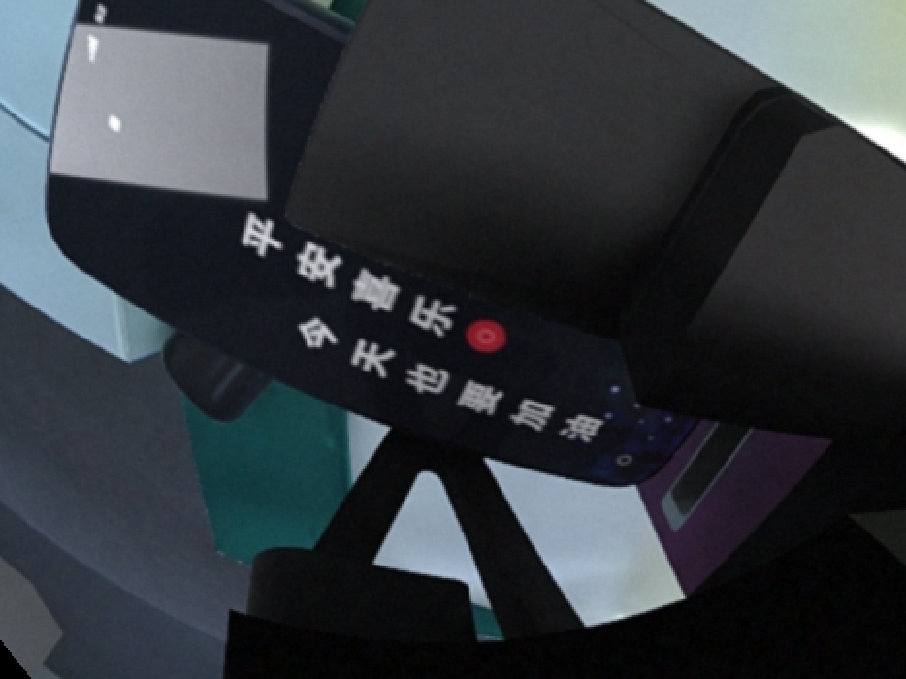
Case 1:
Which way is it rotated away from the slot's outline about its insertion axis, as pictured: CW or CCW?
CW
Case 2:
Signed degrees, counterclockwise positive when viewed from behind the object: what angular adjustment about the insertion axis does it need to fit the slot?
+4
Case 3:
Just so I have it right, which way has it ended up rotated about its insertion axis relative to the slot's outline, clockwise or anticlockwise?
Clockwise
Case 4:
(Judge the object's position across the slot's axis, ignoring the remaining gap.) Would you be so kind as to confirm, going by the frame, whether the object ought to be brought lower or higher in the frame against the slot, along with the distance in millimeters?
Lower, 2.5 mm
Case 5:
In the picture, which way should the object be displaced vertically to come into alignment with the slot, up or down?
Down
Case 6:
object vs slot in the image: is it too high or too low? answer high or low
high
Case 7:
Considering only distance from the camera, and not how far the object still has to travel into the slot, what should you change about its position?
Move it farther from the camera
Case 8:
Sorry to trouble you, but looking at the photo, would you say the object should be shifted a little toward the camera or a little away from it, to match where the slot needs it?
away
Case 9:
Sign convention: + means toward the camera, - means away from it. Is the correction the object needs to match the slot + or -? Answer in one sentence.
The correction is -.
